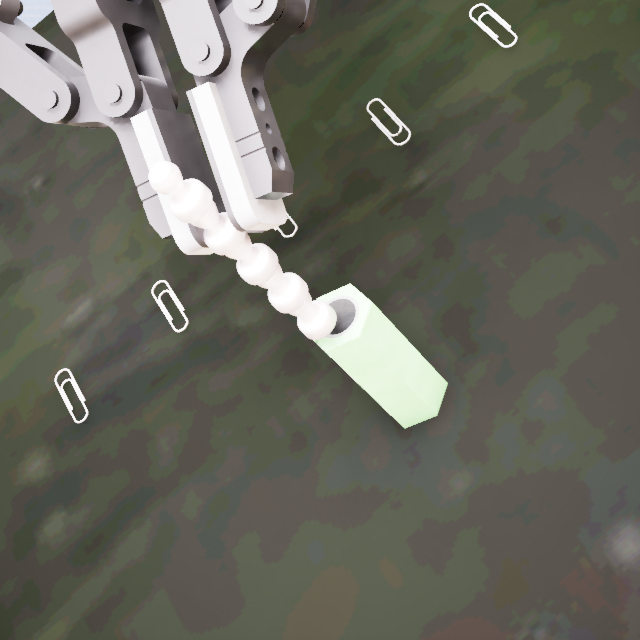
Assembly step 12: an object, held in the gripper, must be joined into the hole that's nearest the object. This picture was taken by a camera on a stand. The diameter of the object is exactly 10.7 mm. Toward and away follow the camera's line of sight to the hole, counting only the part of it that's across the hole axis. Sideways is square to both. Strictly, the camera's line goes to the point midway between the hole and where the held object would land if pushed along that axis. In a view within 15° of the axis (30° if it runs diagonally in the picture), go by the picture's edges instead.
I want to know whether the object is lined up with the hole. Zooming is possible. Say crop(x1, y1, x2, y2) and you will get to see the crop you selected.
crop(230, 220, 400, 390)
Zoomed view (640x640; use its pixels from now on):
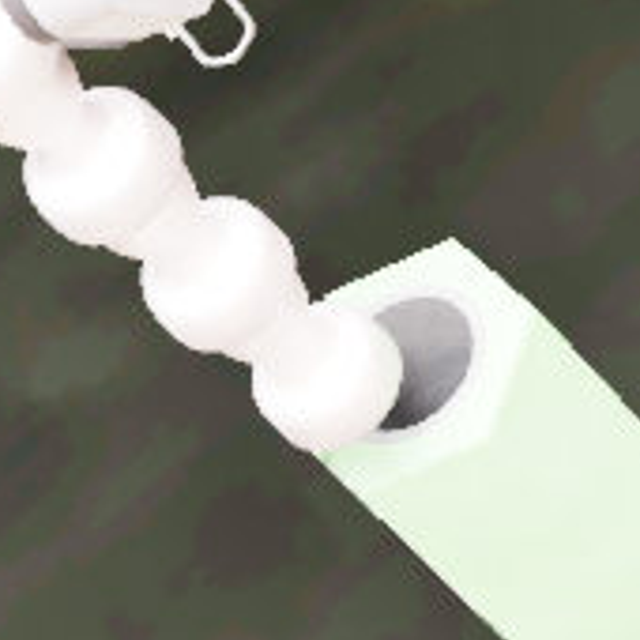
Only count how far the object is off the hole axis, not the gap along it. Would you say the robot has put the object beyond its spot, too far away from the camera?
No
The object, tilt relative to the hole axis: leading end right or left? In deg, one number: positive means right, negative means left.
+1
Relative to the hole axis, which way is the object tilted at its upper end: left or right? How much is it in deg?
1° left
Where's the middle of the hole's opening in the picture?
[405, 363]
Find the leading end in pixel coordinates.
[341, 389]
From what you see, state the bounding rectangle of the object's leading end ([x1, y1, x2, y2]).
[278, 325, 404, 454]
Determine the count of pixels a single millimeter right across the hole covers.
13.3
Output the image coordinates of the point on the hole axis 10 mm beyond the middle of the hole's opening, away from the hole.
[341, 298]
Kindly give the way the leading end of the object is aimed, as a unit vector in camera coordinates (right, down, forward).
[0.49, 0.46, 0.74]
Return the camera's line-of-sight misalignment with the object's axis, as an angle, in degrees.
42
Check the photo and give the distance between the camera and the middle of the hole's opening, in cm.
41.4 cm
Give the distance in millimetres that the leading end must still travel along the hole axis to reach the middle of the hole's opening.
6.8 mm
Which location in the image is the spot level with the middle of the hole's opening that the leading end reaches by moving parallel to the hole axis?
[384, 432]
